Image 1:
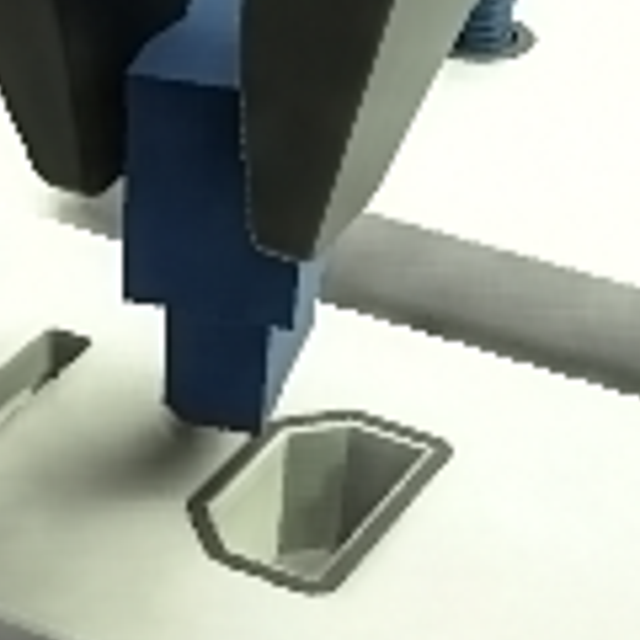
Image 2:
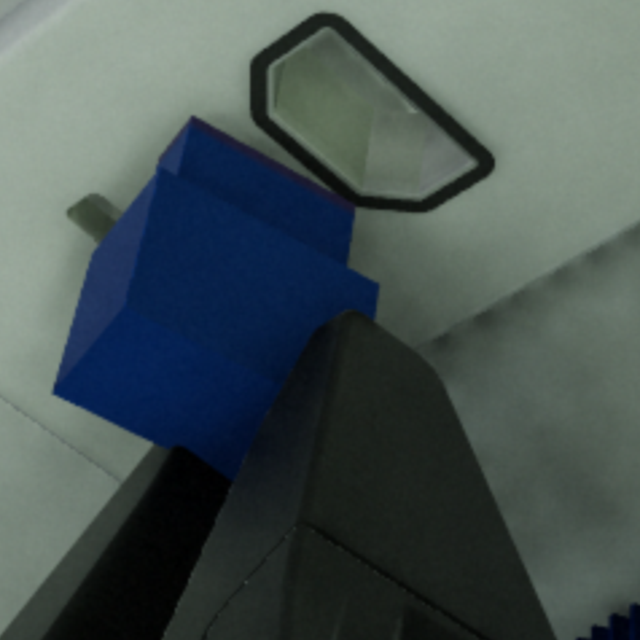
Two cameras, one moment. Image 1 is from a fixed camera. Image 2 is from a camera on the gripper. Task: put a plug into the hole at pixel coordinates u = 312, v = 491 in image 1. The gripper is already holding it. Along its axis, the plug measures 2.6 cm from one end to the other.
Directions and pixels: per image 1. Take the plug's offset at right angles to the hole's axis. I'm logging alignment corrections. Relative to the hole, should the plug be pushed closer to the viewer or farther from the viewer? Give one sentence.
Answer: It should be pushed closer to the viewer.
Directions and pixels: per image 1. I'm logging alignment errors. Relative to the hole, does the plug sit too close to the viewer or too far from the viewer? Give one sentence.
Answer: It sits too far from the viewer.
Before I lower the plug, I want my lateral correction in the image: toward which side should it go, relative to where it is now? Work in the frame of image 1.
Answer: The right.
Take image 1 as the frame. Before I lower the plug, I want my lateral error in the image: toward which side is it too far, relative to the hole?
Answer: The left.
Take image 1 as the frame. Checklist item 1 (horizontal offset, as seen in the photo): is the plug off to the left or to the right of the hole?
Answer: Left
